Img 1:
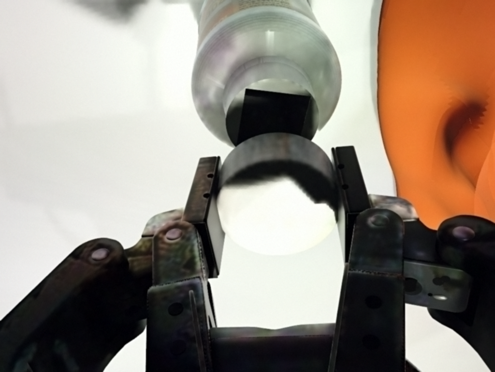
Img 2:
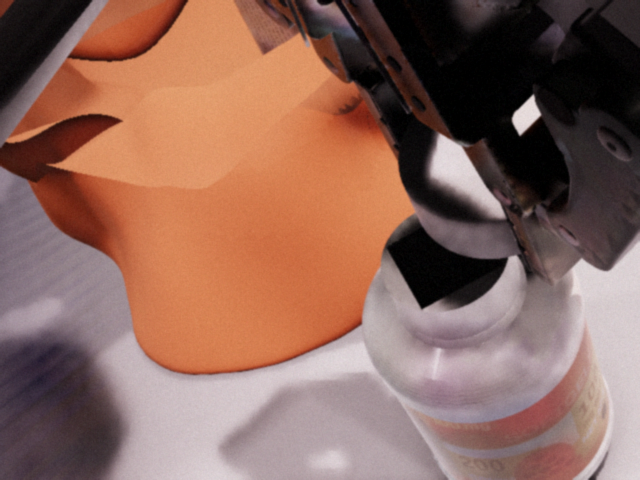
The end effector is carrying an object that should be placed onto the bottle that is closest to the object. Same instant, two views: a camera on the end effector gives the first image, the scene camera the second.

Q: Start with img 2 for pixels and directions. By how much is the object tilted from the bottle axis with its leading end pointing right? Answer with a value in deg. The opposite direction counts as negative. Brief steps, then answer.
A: Leading end at [497, 184]
10 mm back along its center line: [489, 159]
If it were straight, that would be at [487, 157]
The difference has a component of 0.5 px right
At about 4.61 px/mm, that's 0.5 / 4.61 = 0.1 mm
Its back end leans asin(0.1 / 10) = 1° that way, so its leading end points left
=> -1
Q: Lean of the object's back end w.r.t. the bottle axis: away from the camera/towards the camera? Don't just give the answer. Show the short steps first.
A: Leading end at [497, 184]
10 mm back along its center line: [489, 159]
If it were straight, that would be at [487, 157]
The difference has a component of 2.5 px towards the camera
At about 3.43 px/mm, that's 2.5 / 3.43 = 0.7 mm
Its back end leans asin(0.7 / 10) = 4° that way, so its leading end points away from the camera
=> Towards
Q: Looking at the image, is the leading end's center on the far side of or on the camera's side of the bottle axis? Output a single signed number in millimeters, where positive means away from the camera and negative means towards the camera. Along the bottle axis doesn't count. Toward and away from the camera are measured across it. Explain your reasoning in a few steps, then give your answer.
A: Img 2: leading end at [497, 184], bottle at [443, 254]
Img 1: leading end at [276, 182], bottle at [272, 122]
Let g be the gap along the axis, d the offset away from img 2's camera, and s the offset to the right in img 2
s ≈ 17.3 mm
In img 2 it looks 9.7 mm out along the axis: 0.6 g + 0.8 d - 0.05 s = 9.7
In img 1 it looks -2.2 mm across the axis (right is positive): 0.88 d - 0.48 s = -2.2
Solving: g = 8.4 mm, d = 6.9 mm
=> 6.9
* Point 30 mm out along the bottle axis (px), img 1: [282, 176]
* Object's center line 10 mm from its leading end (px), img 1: [277, 201]
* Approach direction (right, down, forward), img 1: [-0.04, -0.61, 0.79]
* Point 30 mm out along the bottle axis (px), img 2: [408, 177]
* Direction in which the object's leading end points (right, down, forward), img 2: [0.32, 0.50, 0.80]
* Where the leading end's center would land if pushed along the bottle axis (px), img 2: [504, 205]
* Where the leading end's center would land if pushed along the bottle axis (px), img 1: [274, 168]
